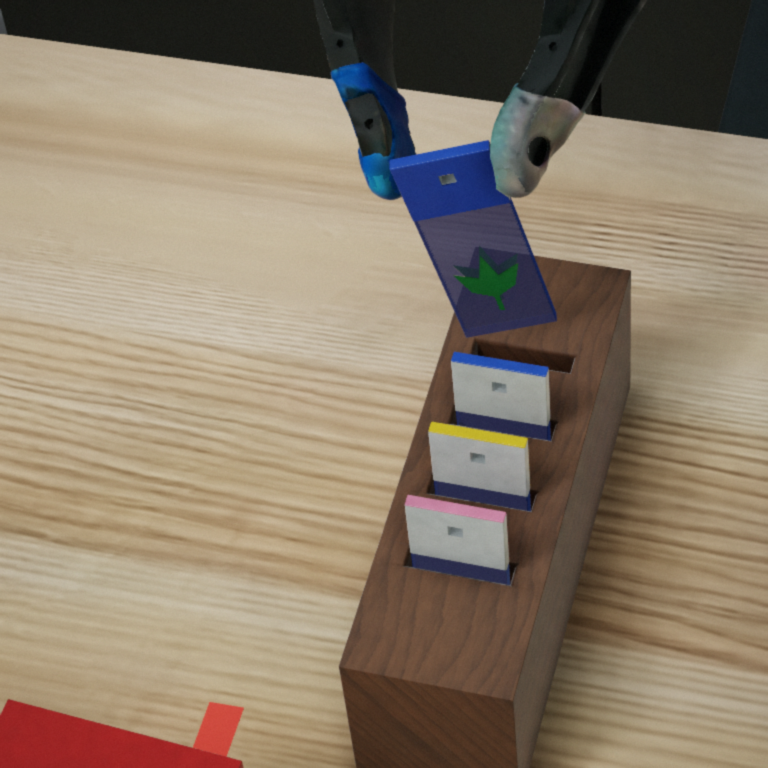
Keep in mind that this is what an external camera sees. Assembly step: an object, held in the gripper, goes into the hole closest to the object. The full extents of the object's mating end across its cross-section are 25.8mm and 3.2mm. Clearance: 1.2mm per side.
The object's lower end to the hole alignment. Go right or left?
right
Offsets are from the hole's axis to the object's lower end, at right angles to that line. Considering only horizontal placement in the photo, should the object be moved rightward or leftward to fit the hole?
It should be moved rightward.
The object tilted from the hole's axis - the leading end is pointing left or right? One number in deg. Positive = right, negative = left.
12
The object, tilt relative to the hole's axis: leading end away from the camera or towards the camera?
away
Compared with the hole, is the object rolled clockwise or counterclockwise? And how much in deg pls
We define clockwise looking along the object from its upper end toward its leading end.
16° counterclockwise
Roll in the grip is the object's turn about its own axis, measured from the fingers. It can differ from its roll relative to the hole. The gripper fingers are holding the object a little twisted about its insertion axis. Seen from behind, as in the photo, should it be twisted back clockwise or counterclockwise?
Clockwise
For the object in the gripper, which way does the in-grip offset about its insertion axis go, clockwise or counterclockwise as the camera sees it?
counterclockwise
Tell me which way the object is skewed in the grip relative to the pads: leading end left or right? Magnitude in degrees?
1° right
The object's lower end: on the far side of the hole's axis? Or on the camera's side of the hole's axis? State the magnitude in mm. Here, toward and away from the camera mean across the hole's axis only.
0 mm
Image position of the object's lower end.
(511, 325)
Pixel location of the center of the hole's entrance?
(523, 355)
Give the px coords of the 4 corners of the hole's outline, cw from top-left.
(476, 338), (576, 355), (571, 372), (470, 356)
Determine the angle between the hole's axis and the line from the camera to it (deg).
39
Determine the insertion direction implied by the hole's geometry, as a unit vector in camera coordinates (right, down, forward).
[0.08, 0.62, 0.78]
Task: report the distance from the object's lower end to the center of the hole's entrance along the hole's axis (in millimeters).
13
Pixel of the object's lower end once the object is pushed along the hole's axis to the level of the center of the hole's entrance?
(512, 355)
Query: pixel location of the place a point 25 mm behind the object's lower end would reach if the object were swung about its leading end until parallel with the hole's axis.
(507, 266)
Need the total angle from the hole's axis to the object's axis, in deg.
12
